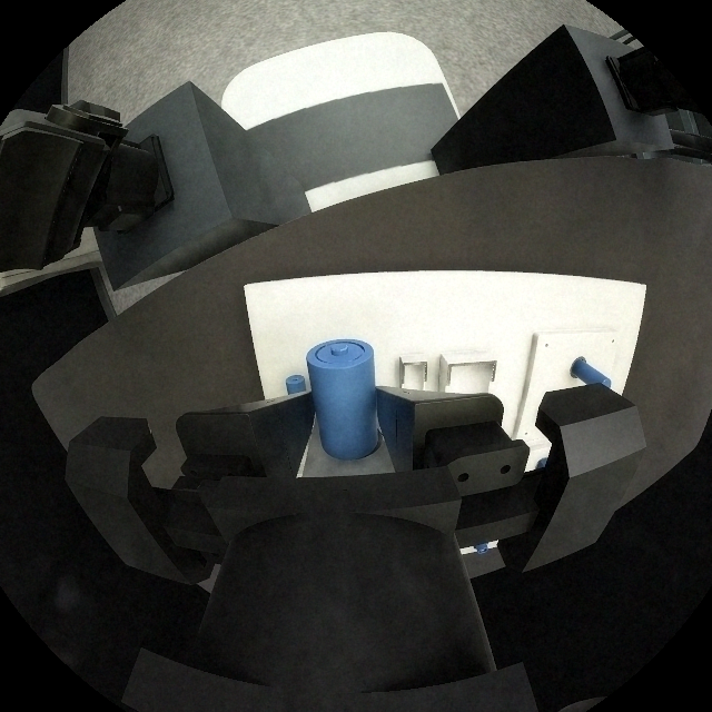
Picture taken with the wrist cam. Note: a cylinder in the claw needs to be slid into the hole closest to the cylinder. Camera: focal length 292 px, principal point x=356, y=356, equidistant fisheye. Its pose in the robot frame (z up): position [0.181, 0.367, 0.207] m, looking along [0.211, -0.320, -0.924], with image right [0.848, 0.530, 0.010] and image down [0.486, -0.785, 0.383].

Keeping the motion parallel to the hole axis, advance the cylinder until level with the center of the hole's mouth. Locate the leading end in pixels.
x=349, y=443
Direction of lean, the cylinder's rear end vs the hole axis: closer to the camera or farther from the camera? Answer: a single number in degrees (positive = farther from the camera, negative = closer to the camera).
-4
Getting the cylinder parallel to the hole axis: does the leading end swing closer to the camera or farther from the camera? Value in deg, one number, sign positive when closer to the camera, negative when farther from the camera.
4
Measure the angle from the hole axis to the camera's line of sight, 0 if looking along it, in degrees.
51
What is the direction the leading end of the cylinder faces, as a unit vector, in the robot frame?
[0.59, -0.81, -0.06]
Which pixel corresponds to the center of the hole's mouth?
x=352, y=439
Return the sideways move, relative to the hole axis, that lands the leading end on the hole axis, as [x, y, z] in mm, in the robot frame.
[1.1, 0.8, -3.6]
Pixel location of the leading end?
x=349, y=440
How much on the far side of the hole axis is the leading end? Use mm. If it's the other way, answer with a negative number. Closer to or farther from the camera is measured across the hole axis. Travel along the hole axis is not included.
-3.4
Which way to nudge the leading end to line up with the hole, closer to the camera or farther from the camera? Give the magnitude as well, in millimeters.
3.4 mm farther
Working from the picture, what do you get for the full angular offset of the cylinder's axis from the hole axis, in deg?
4
